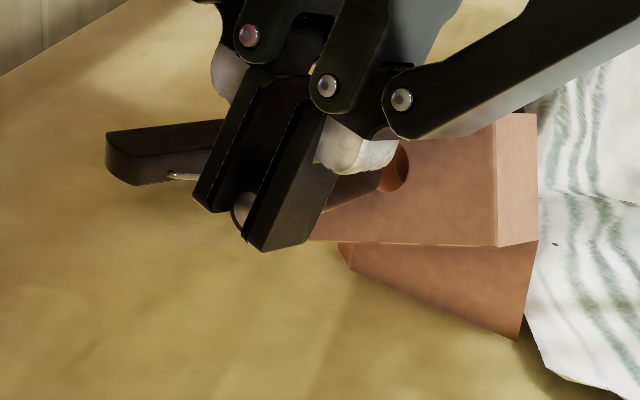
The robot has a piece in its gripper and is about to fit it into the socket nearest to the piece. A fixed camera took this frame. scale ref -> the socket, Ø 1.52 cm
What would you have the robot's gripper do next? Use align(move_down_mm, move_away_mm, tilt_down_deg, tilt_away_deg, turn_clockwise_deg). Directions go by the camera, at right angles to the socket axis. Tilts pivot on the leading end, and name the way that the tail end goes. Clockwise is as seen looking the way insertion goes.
align(-0.8, -6.8, -10, 0, 0)
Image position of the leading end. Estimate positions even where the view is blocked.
(364, 169)
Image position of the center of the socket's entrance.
(385, 165)
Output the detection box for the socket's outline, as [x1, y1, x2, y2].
[363, 138, 408, 192]
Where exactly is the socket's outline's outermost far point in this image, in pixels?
(363, 166)
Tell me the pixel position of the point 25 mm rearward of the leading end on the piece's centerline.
(311, 188)
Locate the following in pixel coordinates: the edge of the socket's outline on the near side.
(409, 164)
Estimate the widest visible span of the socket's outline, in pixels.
55
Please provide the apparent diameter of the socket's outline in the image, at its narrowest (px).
45
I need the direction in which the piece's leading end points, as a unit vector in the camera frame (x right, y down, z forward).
[0.59, -0.23, 0.77]
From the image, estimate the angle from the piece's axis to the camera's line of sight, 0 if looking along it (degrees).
36
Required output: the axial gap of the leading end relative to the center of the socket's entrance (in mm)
0.8
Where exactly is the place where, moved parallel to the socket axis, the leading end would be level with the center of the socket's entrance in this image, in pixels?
(365, 169)
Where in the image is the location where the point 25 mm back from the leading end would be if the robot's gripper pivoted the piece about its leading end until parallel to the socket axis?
(310, 171)
